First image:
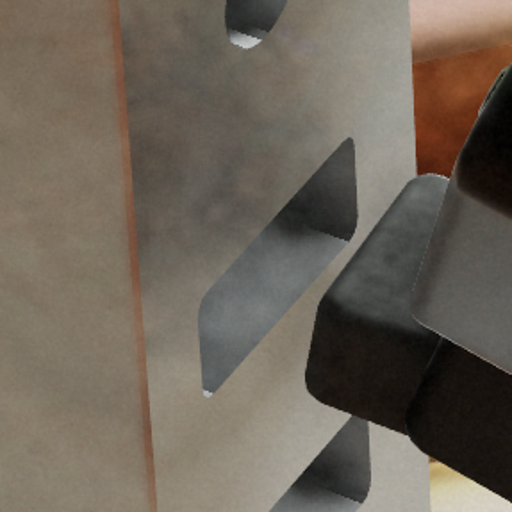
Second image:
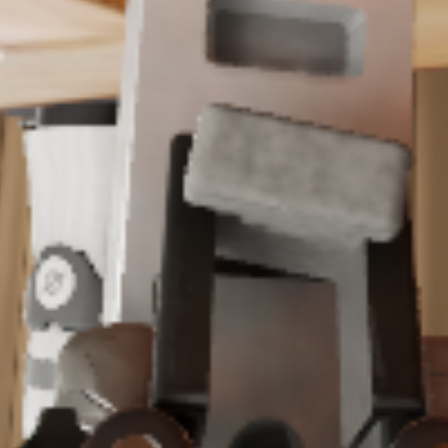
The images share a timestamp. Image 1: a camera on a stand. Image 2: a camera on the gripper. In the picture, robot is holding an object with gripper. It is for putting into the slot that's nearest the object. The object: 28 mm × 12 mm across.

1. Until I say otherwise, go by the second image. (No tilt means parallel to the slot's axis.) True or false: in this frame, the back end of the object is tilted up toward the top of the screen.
True
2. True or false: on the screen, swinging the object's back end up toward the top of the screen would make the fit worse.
True
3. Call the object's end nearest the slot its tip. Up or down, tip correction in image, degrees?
Up 8°
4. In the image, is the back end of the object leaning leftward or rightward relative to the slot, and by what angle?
Leftward, 7°
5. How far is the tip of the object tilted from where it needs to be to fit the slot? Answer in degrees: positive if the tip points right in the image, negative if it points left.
+7°
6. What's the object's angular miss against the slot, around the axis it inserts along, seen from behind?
10 degrees clockwise
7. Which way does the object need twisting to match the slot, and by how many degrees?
Counterclockwise, 10°
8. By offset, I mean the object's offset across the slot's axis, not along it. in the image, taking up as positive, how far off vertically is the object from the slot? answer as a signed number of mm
+0.8 mm
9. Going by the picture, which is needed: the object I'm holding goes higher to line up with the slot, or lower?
lower
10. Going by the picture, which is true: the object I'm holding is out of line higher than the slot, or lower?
higher
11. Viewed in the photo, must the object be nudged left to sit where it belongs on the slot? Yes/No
No
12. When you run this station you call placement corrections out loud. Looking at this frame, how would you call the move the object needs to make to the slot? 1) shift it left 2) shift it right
2
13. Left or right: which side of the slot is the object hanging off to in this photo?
left
